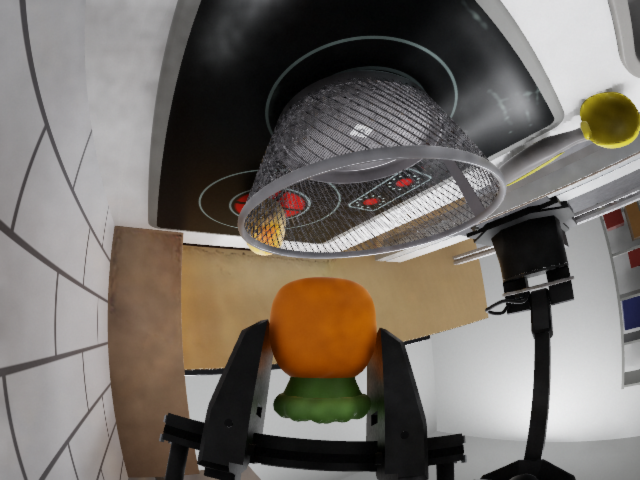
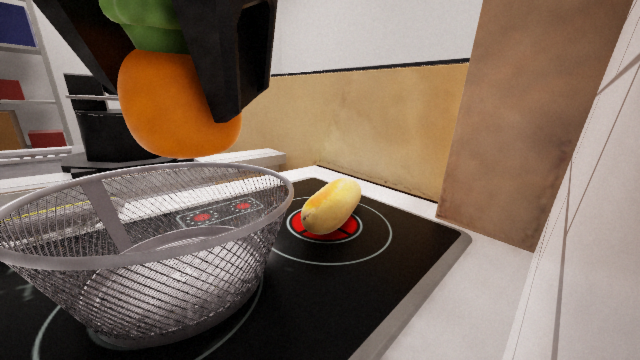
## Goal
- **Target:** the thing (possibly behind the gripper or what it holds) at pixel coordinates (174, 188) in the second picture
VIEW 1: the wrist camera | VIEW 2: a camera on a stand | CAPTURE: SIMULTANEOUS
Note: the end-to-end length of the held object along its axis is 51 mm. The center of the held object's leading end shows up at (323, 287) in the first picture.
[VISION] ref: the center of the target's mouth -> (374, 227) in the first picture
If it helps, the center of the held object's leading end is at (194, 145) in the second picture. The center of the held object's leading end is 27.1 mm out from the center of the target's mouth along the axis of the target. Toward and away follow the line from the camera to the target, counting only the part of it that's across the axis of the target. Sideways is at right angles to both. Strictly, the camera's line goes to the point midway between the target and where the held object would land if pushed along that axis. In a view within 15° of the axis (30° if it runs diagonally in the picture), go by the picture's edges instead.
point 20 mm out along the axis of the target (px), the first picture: (380, 269)
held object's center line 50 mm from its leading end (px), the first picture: (322, 417)
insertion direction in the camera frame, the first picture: [-0.08, -0.95, 0.29]
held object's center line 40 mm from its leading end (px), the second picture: (174, 34)
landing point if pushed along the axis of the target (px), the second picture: (201, 204)
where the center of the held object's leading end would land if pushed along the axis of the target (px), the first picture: (317, 222)
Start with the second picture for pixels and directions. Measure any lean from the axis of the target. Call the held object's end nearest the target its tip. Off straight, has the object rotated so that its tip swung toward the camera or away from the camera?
Away from the camera
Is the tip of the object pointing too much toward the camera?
No
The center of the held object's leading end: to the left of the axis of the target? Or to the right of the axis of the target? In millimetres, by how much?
right, 10 mm
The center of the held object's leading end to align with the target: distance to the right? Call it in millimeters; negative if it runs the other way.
-10
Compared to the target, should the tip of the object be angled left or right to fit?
Left.
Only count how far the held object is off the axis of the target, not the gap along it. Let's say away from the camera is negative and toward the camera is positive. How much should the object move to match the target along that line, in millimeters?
-27 mm
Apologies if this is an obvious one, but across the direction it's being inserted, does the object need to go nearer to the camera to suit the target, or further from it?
further
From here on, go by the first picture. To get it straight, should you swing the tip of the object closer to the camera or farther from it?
closer
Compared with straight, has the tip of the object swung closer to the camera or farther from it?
farther
